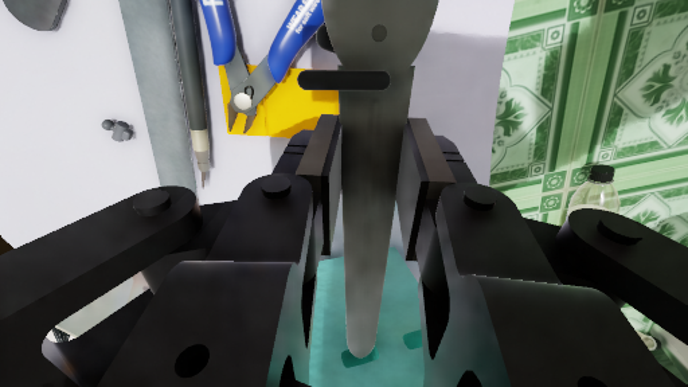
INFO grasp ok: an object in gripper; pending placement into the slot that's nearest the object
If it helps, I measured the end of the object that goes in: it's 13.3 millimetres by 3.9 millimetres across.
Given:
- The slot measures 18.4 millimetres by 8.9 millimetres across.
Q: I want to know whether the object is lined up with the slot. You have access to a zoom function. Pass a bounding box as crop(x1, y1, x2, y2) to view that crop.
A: crop(290, 247, 430, 387)
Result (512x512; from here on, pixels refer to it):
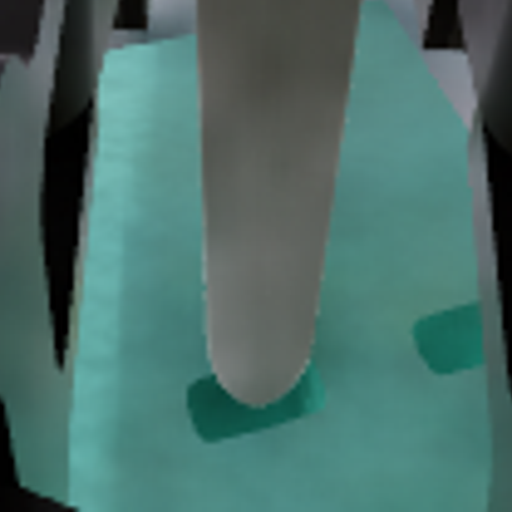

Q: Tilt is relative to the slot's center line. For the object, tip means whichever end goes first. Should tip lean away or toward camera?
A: away

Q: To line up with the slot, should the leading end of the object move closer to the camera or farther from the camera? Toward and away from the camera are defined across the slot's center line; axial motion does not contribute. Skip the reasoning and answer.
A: farther

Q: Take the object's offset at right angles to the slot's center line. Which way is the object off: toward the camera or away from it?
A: Toward the camera, 7.4 mm.

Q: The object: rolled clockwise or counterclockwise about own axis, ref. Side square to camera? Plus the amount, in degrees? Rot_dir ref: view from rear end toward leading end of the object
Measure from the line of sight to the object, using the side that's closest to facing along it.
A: 6 degrees counterclockwise

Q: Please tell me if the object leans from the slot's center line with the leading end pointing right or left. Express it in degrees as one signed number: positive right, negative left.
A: 0

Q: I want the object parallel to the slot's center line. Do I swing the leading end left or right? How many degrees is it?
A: 0 degrees

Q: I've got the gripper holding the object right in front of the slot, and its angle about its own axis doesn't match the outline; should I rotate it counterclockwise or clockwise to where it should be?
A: Rotate it 15° counterclockwise.

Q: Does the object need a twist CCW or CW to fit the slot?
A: It needs a 15° twist CCW.

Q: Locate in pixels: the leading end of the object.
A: x=256, y=396

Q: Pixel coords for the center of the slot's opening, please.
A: x=256, y=395

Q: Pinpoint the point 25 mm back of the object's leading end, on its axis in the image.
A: x=263, y=258

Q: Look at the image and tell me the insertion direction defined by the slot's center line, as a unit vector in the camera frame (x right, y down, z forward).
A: [0.00, 0.86, 0.52]

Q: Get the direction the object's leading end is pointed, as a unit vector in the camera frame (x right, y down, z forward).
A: [0.00, 0.88, 0.48]

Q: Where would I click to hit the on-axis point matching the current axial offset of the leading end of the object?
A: x=259, y=339

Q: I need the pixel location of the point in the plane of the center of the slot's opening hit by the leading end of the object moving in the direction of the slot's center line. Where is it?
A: x=253, y=452

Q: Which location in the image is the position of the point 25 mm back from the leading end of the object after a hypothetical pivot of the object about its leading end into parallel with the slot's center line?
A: x=263, y=266

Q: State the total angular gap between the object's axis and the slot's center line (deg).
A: 2
